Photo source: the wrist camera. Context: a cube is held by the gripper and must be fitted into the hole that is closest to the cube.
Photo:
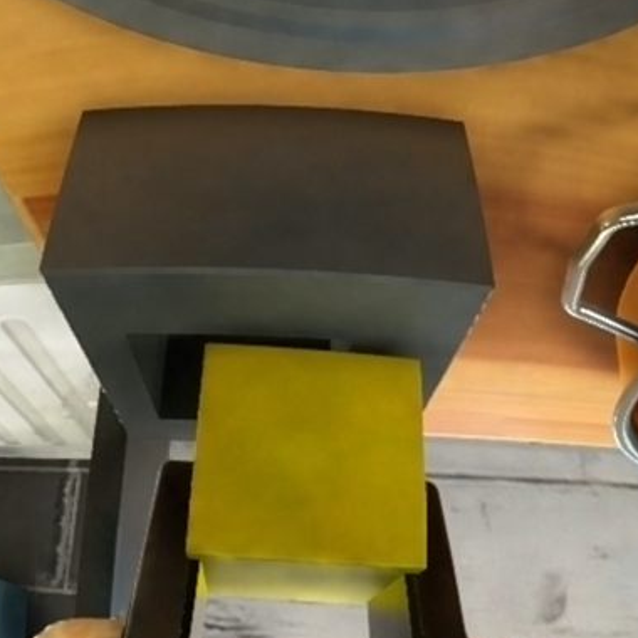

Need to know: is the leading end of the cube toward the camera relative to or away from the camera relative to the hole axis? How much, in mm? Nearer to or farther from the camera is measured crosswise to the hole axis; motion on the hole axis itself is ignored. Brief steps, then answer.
Leading end at (303, 398), hole at (240, 384)
Gap along the axis ≈ 3.3 mm
Pushed straight in, it lands at (303, 379)
Its miss has a component of 8.5 px toward the camera
Scale that way ≈ 2.73 px/mm
Offset = 8.5 / 2.73 = 3.1 mm
Answer: Toward, 3.1 mm
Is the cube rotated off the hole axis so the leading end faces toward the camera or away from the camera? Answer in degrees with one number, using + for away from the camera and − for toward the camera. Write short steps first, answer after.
If it were straight, the cube would be seen about 66° from end-on
It's seen about 64° from end-on
Its tail end leans 66 - 64 = 2° toward the camera, so its leading end points away from the camera
Answer: 2
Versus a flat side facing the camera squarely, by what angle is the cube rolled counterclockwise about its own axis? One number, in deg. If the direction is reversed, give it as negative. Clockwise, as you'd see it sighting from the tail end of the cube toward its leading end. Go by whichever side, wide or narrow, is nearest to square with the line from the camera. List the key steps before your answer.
Across its leading end, its midline runs from (208, 392) to (395, 406)
Square to the camera, that would run from (209, 396) to (397, 402)
So it's rolled about 5° clockwise
Answer: -5
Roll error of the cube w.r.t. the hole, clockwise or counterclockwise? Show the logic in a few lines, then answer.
Across its leading end, its midline runs from (208, 392) to (395, 406)
Matched to the hole, that would run from (209, 394) to (396, 404)
So it's rolled about 3° clockwise
Answer: Clockwise
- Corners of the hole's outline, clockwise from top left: (124, 333), (352, 340), (329, 426), (158, 419)
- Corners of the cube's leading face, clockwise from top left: (205, 342), (420, 359), (375, 442), (211, 430)
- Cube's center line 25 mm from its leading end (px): (297, 559)
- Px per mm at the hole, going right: 6.3
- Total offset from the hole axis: 10.3 mm
